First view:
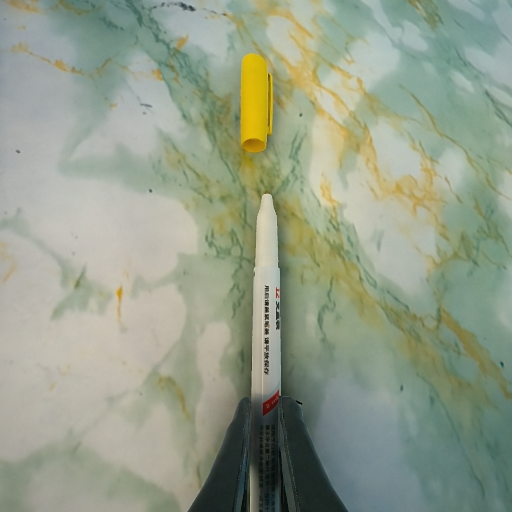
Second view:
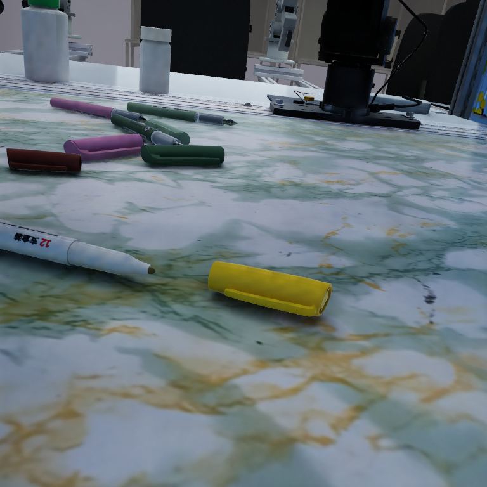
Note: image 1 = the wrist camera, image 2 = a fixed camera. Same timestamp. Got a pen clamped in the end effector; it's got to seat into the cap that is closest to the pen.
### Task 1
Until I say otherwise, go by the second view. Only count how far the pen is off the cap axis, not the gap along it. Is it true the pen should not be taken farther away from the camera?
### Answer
No
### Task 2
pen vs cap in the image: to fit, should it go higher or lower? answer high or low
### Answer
high
